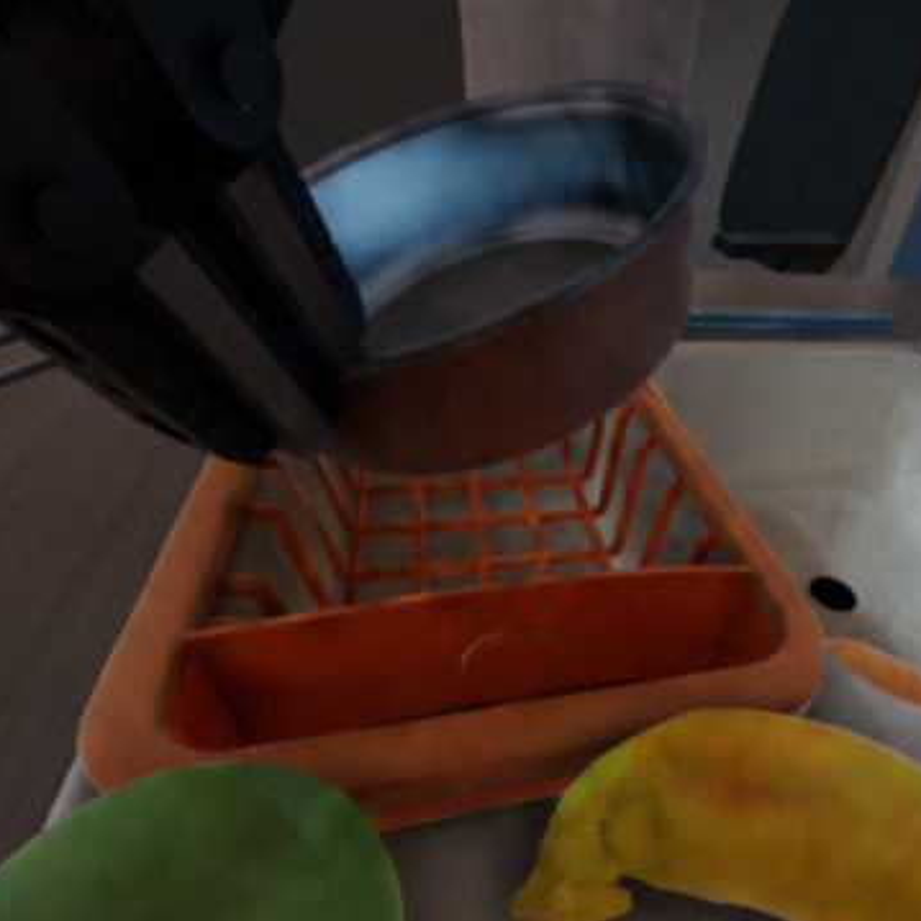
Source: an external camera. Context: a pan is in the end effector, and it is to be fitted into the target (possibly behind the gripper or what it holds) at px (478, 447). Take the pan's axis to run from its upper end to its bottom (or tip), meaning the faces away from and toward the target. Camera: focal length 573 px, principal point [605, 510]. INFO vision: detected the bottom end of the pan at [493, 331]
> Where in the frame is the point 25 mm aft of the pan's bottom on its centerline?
[444, 218]
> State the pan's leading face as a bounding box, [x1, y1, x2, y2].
[310, 229, 688, 480]
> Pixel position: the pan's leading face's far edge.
[480, 245]
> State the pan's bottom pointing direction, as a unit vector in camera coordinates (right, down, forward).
[0.22, 0.60, 0.77]
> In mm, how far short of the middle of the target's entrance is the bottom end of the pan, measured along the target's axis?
28.5 mm
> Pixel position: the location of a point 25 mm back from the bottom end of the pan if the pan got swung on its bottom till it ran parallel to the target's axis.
[491, 206]
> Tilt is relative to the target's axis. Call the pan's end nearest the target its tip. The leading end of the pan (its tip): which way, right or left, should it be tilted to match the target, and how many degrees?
Left, 21°
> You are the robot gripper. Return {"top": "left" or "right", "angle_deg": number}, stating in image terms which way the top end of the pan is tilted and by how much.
{"top": "left", "angle_deg": 21}
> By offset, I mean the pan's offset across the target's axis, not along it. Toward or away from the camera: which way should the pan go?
Toward the camera
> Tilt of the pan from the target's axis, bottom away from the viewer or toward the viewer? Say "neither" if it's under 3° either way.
Away
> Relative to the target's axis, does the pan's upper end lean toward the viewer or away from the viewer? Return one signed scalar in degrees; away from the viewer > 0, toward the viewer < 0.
-10
